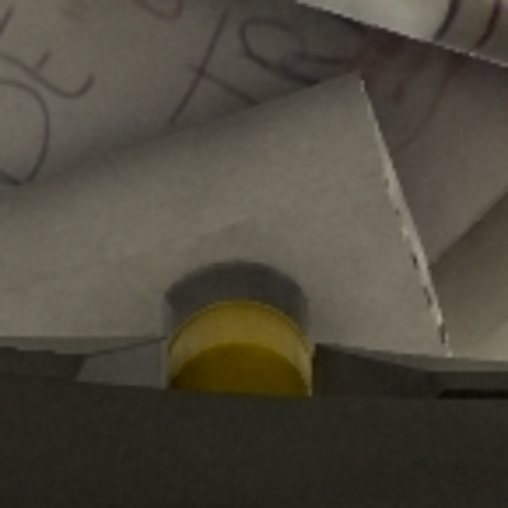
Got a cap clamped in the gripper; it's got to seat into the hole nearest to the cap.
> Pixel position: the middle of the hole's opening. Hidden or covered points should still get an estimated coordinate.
(234, 321)
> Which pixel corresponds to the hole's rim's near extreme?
(231, 260)
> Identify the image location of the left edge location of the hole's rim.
(156, 324)
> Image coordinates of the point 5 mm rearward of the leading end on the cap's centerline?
(238, 381)
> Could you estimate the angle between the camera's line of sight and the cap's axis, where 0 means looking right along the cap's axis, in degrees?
17 degrees
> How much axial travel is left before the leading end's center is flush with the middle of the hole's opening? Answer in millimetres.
7 mm
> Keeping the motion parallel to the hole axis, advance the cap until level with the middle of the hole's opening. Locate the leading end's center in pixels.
(236, 339)
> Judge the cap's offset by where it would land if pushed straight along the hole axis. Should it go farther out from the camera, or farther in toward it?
Farther in toward the camera, 4 mm.
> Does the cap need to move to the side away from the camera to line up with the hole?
No
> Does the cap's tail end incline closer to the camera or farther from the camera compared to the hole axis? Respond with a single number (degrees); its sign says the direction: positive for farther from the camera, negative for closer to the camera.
-26
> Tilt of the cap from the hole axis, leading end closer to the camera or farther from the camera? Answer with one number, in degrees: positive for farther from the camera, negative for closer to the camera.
+26
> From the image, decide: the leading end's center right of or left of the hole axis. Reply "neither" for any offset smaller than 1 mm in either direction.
neither
